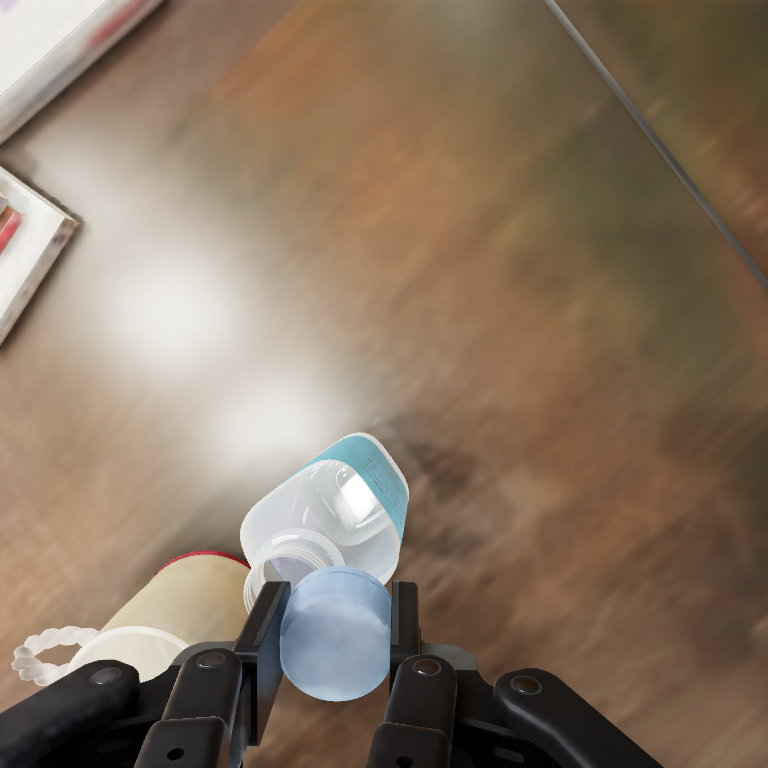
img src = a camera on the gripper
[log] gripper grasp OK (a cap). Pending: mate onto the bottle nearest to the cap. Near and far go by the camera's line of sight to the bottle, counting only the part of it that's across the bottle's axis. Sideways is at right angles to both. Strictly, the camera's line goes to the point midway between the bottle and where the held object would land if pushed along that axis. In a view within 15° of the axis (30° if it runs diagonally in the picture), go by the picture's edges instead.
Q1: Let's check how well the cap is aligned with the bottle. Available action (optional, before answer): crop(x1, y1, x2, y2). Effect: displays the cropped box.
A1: crop(170, 420, 480, 730)
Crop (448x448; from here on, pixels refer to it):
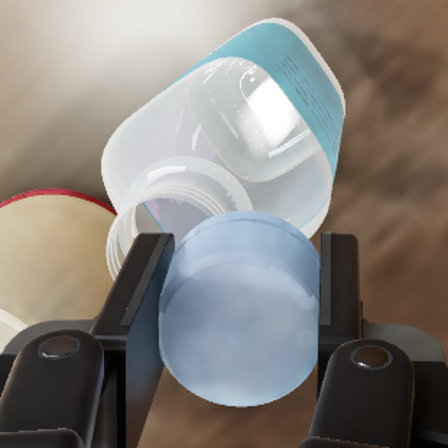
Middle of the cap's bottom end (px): (246, 282)
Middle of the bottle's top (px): (167, 256)
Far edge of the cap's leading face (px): (213, 347)
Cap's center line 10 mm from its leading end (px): (241, 314)
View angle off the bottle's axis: 27°
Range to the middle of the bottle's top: 18.5 cm
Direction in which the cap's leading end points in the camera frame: [0.02, -0.17, 0.99]
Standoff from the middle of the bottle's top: 10 mm
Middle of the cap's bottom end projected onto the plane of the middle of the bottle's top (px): (255, 260)
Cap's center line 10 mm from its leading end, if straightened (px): (237, 307)
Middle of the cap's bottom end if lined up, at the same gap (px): (153, 278)

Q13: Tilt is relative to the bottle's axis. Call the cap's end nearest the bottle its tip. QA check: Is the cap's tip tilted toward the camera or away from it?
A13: The tip is tilted 5° toward the camera.

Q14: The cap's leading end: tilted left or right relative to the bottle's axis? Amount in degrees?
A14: Left, 7°

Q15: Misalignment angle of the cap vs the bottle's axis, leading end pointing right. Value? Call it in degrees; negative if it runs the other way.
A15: -7
